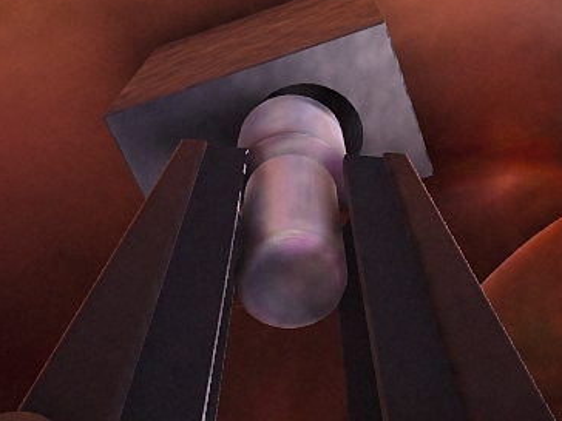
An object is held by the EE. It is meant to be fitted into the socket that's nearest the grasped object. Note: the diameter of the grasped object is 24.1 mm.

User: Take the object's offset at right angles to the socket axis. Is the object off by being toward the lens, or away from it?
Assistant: Away from the lens, 0.7 mm.

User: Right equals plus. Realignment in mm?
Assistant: 3.3 mm

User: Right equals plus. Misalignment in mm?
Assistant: -3.3 mm
